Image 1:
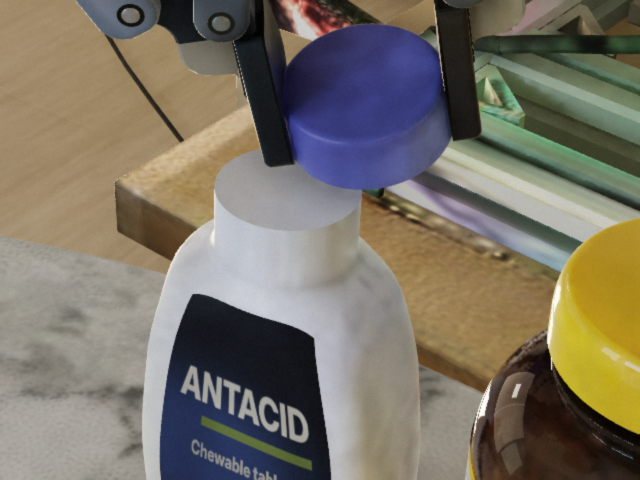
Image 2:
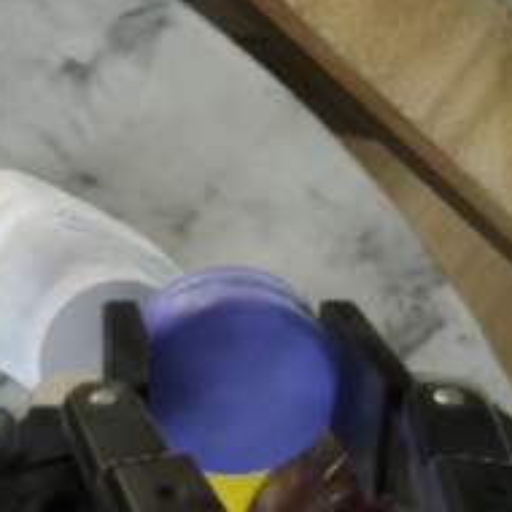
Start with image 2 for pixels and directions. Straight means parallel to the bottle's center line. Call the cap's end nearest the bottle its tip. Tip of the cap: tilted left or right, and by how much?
Right by 11°
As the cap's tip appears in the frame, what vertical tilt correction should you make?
Tip tilted down
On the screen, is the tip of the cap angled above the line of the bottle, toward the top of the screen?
Yes
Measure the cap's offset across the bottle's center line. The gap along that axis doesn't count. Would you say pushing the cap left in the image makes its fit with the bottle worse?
No
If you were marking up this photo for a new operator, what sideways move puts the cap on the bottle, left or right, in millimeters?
Left, 18.7 mm
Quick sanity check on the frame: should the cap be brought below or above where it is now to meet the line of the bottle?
Below
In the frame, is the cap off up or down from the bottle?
up
